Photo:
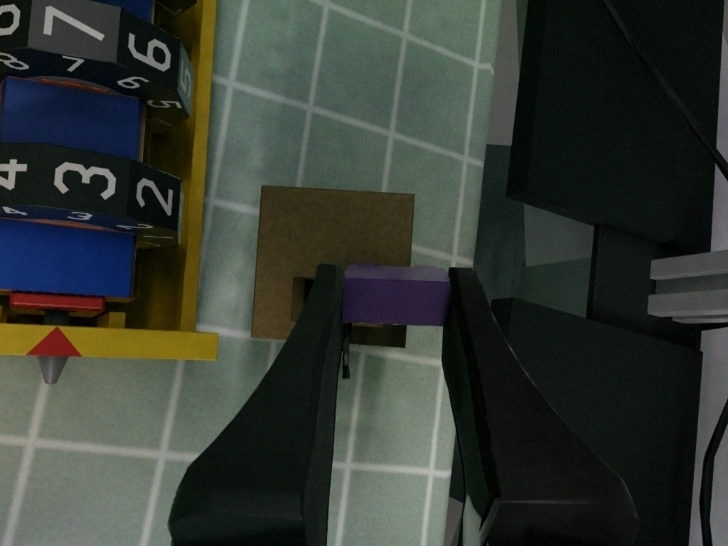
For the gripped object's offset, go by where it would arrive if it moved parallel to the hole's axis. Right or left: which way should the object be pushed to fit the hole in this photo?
It should be pushed to the left.

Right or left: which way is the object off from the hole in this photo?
It's off to the right.

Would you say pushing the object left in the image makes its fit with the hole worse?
No

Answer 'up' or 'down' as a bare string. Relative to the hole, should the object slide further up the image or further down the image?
down

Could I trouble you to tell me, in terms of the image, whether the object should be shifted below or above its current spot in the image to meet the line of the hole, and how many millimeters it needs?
Below, 10 mm

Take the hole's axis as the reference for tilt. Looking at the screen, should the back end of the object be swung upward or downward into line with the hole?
upward

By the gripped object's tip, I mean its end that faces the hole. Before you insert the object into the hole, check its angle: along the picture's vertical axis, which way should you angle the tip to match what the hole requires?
Down
